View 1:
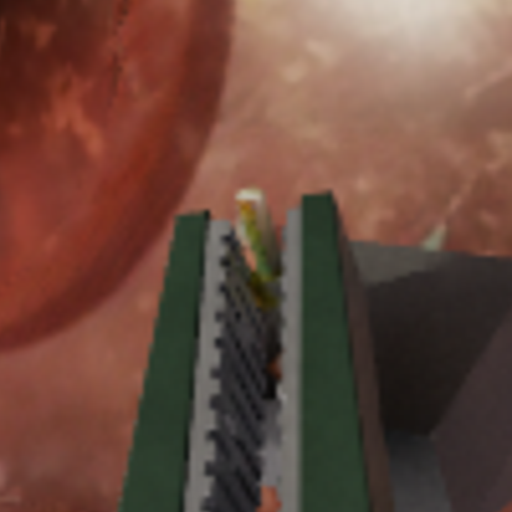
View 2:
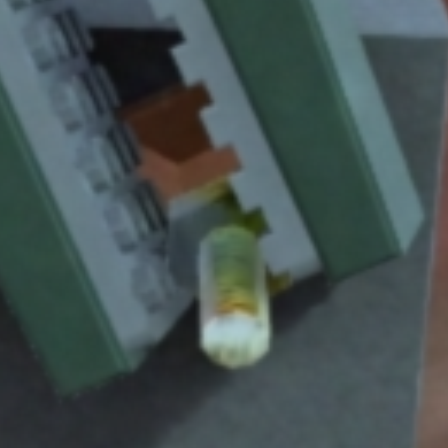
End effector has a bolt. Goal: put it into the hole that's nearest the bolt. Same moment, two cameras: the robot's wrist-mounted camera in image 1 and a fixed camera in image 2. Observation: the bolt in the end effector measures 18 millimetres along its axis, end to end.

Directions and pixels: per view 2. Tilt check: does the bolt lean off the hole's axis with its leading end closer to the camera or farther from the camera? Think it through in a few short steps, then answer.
Leading end at (228, 232)
10 mm back along its center line: (239, 290)
If it were straight, that would be at (242, 294)
The difference has a component of 3.9 px closer to the camera
At about 14.74 px/mm, that's 3.9 / 14.74 = 0.3 mm
Its rear end leans asin(0.3 / 10) = 2° that way, so its leading end points farther from the camera
Answer: farther
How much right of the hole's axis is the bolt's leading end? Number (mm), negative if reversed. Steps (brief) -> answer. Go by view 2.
Leading end at (228, 232), hole at (193, 153)
Gap along the axis ≈ 11.8 mm
Pushed straight in, it lands at (214, 165)
Its miss has a component of 18.4 px right
Scale that way ≈ 14.96 px/mm
Offset = 18.4 / 14.96 = 1.2 mm
Answer: 1.2
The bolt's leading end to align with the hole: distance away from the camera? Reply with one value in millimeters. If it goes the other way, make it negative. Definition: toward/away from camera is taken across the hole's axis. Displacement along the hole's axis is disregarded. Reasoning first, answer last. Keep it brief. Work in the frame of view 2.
View 2: leading end at (228, 232), hole at (193, 153)
View 1: leading end at (279, 294), hole at (305, 362)
Let g be the gap along the axis, d the offset away from view 2's camera, and s the offset to the right in view 2
s ≈ 1.2 mm
In view 2 it looks 5.4 mm out along the axis: 0.37 g + 0.93 d - 0.01 s = 5.4
In view 1 it looks 10.4 mm out along the axis: 0.81 g + 0.51 d + 0.29 s = 10.4
Solving: g = 11.7 mm, d = 1.2 mm
Answer: -1.2
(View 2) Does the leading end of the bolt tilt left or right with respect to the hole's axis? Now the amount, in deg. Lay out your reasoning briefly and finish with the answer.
Leading end at (228, 232)
10 mm back along its center line: (239, 290)
If it were straight, that would be at (242, 294)
The difference has a component of 1.6 px left
At about 16.16 px/mm, that's 1.6 / 16.16 = 0.1 mm
Its rear end leans asin(0.1 / 10) = 1° that way, so its leading end points right
Answer: 1° right
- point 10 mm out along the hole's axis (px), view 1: (287, 308)
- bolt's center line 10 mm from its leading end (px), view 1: (260, 238)
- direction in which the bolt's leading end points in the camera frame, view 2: [-0.01, -0.39, 0.92]
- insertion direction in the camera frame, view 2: [-0.02, -0.41, 0.91]
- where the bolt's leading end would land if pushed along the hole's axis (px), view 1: (300, 357)
